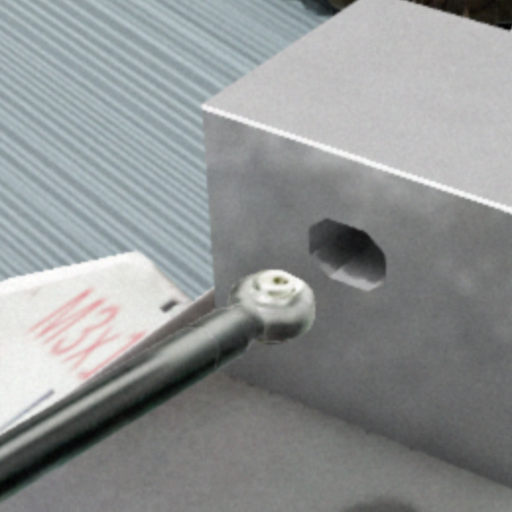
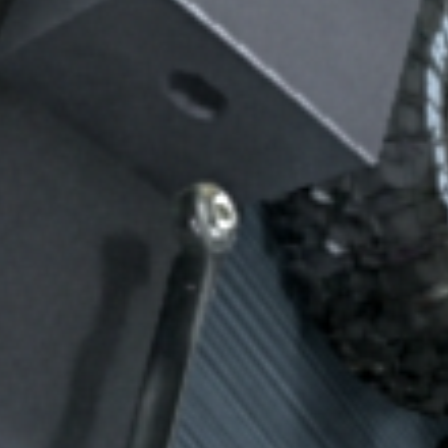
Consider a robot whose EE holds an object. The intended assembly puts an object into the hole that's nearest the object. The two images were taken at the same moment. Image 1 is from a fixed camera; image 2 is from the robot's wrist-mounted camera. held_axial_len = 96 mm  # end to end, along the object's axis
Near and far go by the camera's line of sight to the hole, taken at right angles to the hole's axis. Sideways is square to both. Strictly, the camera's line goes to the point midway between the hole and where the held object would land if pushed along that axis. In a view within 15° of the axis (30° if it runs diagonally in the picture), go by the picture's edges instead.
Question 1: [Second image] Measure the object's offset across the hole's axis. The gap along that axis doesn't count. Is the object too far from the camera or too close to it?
Too close to the camera, by 2.1 mm.
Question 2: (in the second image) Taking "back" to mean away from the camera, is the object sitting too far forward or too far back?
too far forward
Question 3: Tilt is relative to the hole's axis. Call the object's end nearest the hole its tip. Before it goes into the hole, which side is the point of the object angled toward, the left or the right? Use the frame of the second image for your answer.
It's angled toward the left.
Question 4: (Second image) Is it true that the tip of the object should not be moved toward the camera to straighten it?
No
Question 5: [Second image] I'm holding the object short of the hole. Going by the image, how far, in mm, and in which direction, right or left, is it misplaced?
6.5 mm, right
